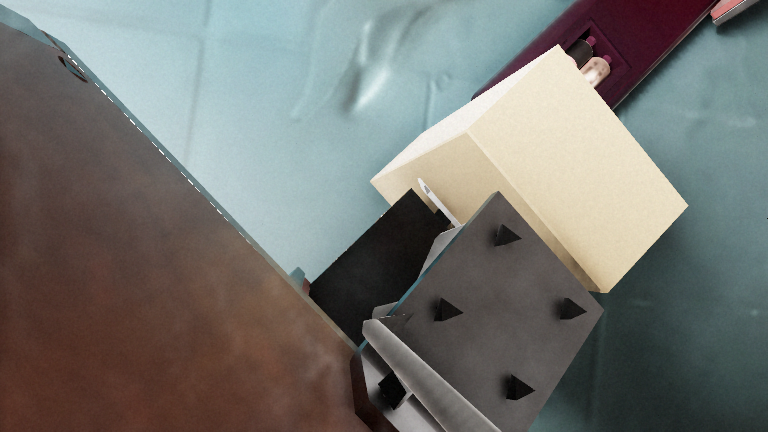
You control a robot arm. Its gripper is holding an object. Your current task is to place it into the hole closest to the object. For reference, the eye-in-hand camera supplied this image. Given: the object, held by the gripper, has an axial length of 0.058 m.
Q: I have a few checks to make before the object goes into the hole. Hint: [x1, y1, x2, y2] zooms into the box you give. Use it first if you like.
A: [260, 150, 510, 400]
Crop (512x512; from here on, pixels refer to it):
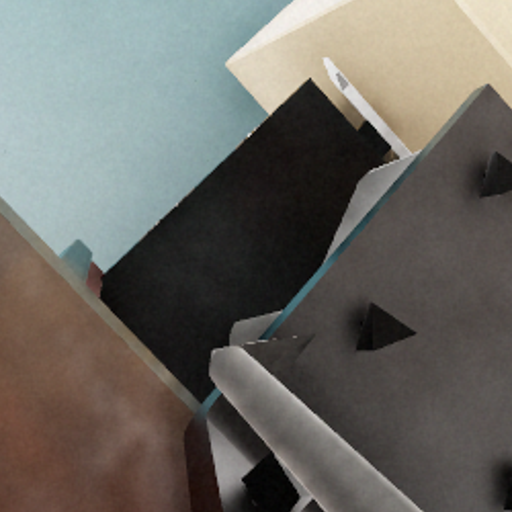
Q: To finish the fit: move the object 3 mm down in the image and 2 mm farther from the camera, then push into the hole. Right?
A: No. Tilt the object's tail end 4 degrees farther from the camera, pivoting on its leading end. Then make that move, and push it straight in.
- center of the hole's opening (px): [396, 145]
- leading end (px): [378, 133]
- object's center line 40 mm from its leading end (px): [199, 312]
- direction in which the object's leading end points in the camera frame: [0.70, -0.67, 0.25]
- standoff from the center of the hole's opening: 1 mm
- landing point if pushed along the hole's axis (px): [383, 128]
